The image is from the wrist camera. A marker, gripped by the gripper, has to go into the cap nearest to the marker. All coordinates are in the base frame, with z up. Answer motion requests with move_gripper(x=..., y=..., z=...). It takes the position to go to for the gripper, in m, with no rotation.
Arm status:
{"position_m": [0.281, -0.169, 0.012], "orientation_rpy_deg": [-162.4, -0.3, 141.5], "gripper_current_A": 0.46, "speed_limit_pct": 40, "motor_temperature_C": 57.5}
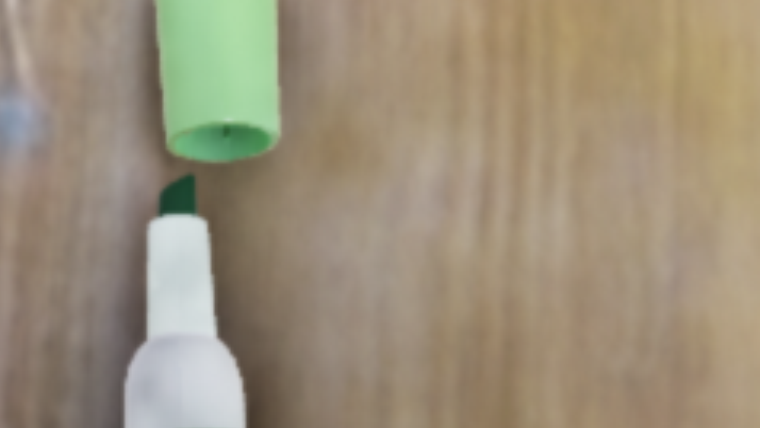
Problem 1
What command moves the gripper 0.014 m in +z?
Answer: move_gripper(x=0.281, y=-0.169, z=0.026)
